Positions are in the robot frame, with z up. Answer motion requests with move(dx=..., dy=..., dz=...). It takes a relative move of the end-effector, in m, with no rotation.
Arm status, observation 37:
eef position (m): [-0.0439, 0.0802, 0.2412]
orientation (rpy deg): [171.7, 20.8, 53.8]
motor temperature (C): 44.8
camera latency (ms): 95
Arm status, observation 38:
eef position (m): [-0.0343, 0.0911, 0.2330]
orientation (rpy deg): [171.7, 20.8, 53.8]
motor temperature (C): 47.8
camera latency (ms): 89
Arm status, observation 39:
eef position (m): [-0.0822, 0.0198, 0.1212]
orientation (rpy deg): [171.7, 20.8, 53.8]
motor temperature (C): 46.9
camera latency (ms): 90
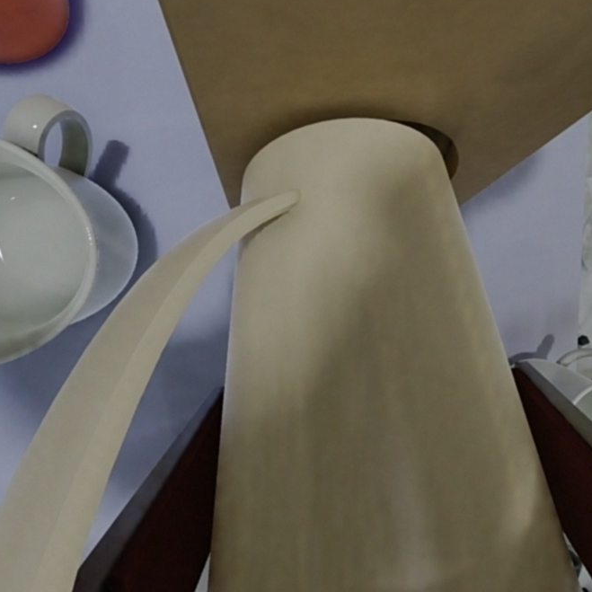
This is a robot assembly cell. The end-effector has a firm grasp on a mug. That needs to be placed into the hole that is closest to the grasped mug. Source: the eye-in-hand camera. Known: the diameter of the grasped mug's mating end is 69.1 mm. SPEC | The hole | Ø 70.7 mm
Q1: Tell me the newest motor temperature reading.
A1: 46.9 C
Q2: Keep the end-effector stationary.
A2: move(dx=0.0000, dy=0.0000, dz=0.0000)
